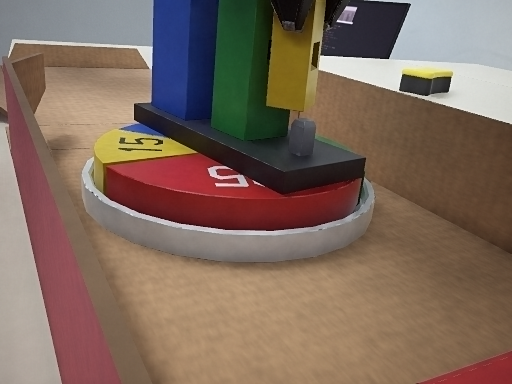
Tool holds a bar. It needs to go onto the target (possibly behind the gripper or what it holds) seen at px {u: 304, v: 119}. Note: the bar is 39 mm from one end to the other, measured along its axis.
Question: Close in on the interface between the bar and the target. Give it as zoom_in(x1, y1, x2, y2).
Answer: zoom_in(210, 10, 350, 150)
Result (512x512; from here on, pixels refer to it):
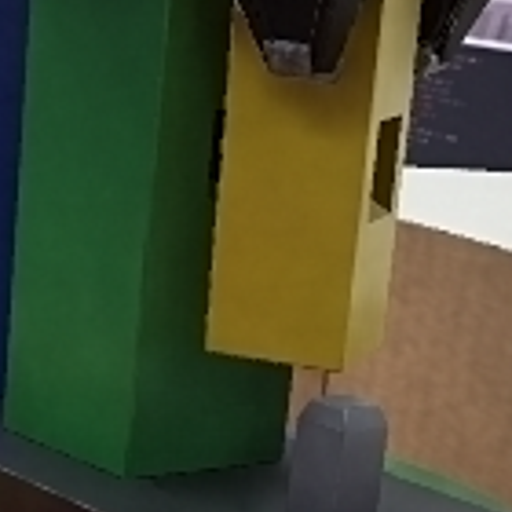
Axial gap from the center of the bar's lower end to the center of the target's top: 2.9 mm
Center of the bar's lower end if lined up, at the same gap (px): (349, 371)
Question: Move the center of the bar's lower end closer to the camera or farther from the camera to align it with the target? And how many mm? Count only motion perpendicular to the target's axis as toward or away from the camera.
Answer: Closer, 7.8 mm
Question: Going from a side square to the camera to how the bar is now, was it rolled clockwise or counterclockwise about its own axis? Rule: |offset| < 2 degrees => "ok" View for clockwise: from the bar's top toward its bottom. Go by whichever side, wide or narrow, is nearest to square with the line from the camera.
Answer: Clockwise
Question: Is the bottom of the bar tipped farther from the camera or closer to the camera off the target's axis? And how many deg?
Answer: Farther, 1.8 degrees
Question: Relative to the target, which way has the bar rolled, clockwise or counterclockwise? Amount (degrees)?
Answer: Counterclockwise, 29.6 degrees
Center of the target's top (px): (345, 400)
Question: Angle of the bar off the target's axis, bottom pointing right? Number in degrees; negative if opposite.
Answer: +0.9
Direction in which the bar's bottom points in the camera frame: [-0.07, 0.92, 0.38]
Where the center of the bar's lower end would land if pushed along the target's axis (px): (291, 378)
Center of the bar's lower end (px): (294, 349)
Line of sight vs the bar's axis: 77.6 degrees
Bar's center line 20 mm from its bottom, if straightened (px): (319, 141)
